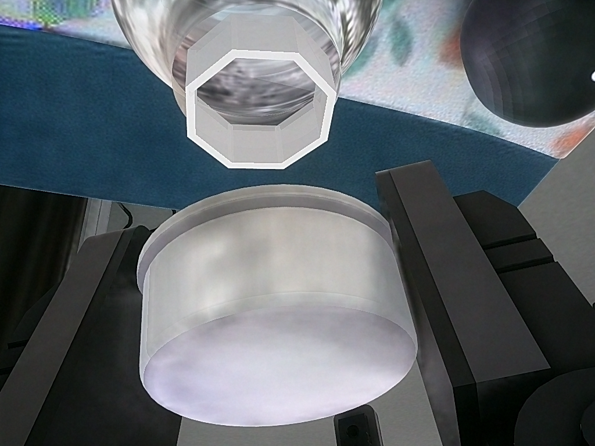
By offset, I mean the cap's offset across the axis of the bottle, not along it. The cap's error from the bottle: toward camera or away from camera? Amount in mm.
Toward camera, 3.0 mm.
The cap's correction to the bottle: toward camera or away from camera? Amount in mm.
Away from camera, 3.0 mm.
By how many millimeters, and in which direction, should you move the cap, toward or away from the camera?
3.0 mm away from the camera
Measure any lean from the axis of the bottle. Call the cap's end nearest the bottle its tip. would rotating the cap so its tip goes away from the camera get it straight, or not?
yes
